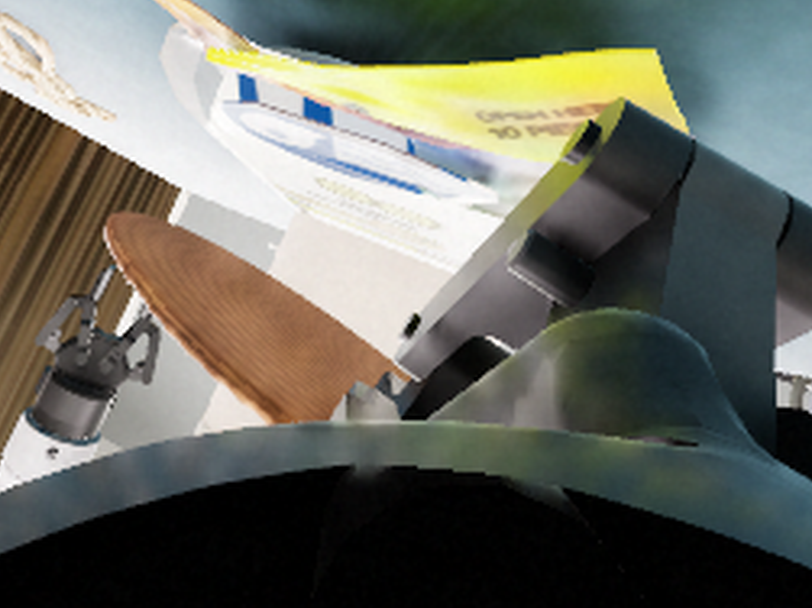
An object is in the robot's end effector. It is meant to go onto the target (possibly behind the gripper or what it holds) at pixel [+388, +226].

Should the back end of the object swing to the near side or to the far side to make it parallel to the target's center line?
near side
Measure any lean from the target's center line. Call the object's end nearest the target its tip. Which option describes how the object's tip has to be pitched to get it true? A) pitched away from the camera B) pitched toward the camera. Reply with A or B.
A
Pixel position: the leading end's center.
(334, 354)
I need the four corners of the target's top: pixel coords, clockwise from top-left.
(159, 92), (646, 272), (502, 293), (290, 209)
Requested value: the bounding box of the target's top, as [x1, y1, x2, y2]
[159, 92, 646, 293]
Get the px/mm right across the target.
3.0
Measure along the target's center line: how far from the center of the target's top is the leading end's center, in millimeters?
44.2 mm
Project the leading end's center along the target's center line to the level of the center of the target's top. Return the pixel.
(384, 223)
